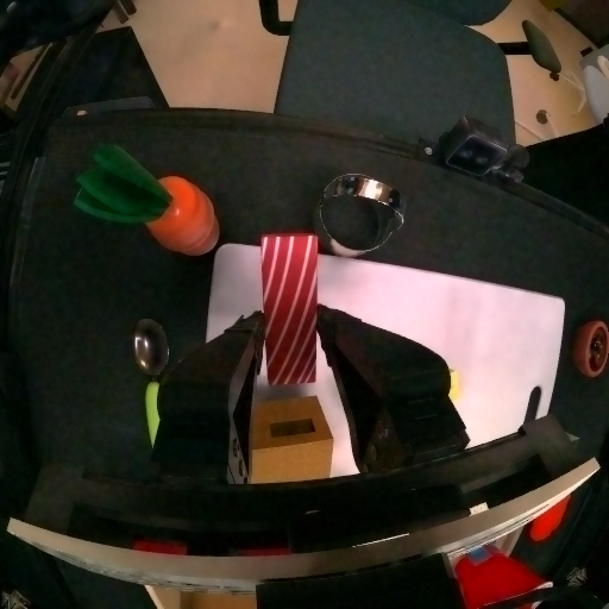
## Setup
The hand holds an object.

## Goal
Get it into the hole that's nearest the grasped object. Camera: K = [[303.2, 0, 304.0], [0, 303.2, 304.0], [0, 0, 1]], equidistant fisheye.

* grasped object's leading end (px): (291, 379)
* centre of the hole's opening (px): (292, 427)
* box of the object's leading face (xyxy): [267, 372, 315, 386]
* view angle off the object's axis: 55 degrees
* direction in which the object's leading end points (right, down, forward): [0.00, 0.94, 0.35]
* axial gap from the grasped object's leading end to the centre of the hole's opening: 37 mm
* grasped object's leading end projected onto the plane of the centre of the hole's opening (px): (292, 427)
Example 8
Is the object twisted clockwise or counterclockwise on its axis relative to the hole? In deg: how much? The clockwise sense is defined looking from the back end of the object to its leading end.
clockwise, 3 degrees
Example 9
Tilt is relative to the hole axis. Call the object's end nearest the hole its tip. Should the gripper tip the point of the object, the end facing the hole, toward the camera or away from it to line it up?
Away from it
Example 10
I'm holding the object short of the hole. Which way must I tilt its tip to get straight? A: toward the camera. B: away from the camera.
B
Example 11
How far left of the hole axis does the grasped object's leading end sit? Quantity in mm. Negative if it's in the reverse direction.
0
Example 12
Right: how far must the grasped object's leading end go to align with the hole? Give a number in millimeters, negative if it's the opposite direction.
0
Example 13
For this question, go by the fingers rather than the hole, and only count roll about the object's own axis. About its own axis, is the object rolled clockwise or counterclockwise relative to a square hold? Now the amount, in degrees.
counterclockwise, 3 degrees
